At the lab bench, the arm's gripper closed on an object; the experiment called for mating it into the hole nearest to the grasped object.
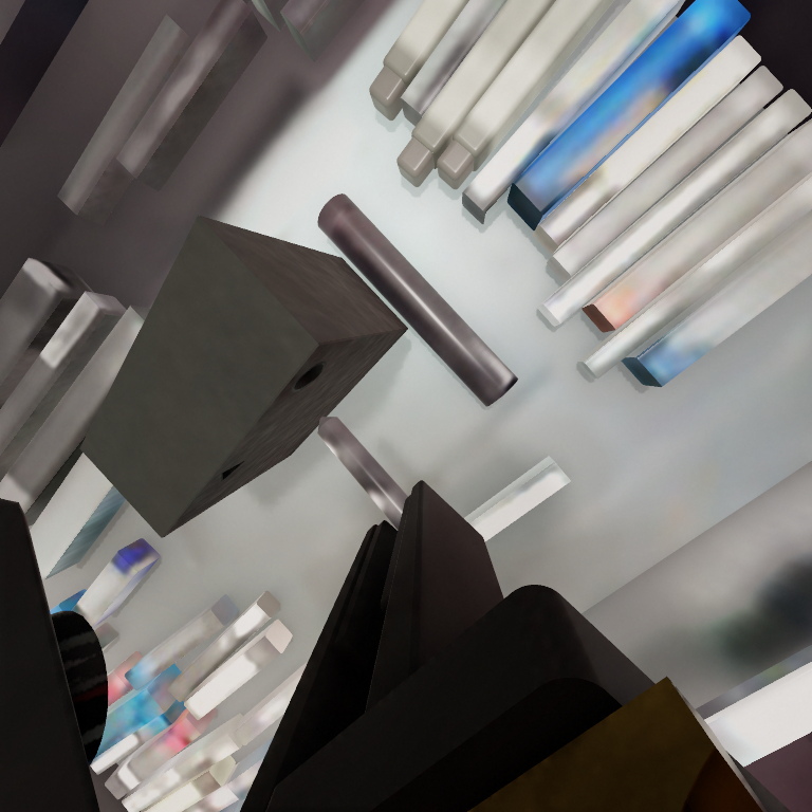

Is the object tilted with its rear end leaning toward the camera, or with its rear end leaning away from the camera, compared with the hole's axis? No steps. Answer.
Toward
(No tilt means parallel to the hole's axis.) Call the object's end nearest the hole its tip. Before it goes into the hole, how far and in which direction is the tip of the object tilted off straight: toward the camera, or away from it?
13° away from the camera
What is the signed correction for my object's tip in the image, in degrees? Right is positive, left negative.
-2°
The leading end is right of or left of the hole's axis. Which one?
Left
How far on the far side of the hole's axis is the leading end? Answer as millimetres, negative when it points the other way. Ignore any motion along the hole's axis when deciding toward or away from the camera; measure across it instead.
1.9
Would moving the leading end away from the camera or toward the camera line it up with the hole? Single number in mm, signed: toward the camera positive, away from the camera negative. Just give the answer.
1.9
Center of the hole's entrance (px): (309, 377)
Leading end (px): (321, 418)
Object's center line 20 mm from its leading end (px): (362, 466)
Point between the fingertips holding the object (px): (424, 535)
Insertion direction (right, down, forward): [-0.68, -0.73, 0.02]
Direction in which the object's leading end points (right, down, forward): [-0.67, -0.70, 0.24]
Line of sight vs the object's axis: 68 degrees
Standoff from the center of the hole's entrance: 11.6 mm
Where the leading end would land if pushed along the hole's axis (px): (295, 390)
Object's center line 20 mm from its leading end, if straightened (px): (365, 465)
